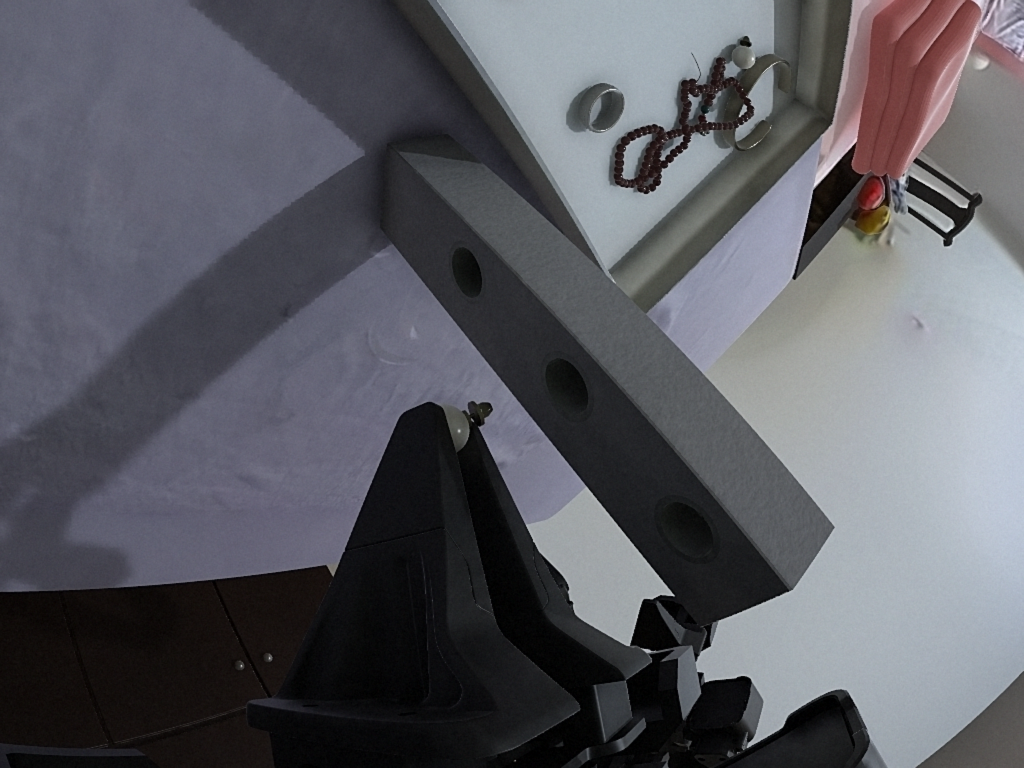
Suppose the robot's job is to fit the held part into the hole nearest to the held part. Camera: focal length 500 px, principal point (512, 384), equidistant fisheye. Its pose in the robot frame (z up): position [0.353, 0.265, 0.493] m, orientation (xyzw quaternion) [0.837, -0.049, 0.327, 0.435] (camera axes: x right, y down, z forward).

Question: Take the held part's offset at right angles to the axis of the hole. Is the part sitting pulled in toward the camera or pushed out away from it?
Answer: Pushed out away from the camera, 14.4 mm.
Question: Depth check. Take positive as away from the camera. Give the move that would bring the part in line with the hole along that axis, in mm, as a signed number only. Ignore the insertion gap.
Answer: -14.4
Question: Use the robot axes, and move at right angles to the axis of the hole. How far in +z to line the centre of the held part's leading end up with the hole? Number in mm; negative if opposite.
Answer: +9.9
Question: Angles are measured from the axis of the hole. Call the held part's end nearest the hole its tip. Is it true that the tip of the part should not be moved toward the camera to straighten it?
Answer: Yes
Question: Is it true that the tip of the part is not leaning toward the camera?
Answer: No
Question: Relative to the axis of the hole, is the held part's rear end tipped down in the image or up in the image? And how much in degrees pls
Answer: Down, 0.3 degrees
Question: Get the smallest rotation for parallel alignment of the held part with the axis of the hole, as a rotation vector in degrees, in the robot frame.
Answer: [0, 3, -7]
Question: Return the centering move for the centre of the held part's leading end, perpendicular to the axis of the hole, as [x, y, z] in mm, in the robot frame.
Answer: [0.0, 11.2, 9.9]
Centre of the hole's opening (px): (565, 387)
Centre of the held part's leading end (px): (491, 406)
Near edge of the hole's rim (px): (583, 379)
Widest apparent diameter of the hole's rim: 62 px
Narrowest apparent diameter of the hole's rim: 36 px
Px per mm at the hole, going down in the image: 4.1
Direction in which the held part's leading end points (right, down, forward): [0.83, -0.40, 0.38]
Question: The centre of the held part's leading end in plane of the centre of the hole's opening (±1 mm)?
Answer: No
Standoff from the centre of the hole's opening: 13.3 mm
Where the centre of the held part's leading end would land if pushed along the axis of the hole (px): (530, 387)
